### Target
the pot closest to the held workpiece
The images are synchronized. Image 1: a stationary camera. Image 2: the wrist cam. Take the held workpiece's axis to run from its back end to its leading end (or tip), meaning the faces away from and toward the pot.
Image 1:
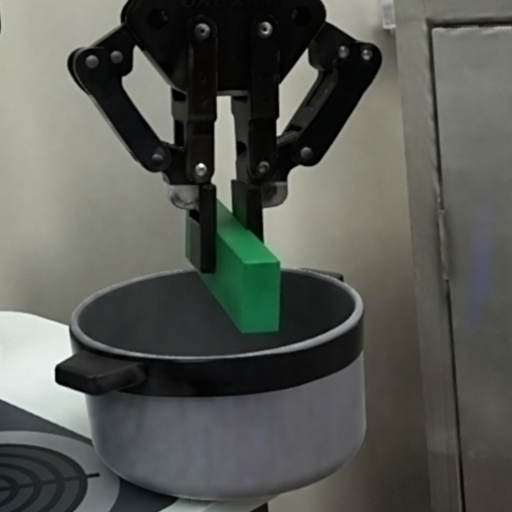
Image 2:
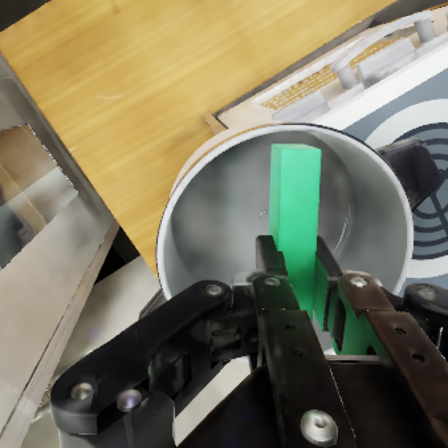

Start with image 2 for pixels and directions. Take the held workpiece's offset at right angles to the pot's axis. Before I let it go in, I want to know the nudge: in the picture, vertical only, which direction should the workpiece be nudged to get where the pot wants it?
Down
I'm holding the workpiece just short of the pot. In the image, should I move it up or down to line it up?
down
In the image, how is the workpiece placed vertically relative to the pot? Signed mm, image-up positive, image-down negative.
+9.2 mm
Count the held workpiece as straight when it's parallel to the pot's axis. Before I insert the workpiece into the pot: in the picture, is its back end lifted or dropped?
Lifted
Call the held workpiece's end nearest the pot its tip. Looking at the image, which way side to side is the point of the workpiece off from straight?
Right
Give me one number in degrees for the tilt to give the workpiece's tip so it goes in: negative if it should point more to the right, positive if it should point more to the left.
+5.0°
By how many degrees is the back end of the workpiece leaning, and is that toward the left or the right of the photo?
5.0°, toward the left.
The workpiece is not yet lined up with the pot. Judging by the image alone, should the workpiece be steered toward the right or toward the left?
Toward the right
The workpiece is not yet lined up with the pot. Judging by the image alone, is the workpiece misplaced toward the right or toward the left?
Toward the left
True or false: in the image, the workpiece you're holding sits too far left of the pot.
True
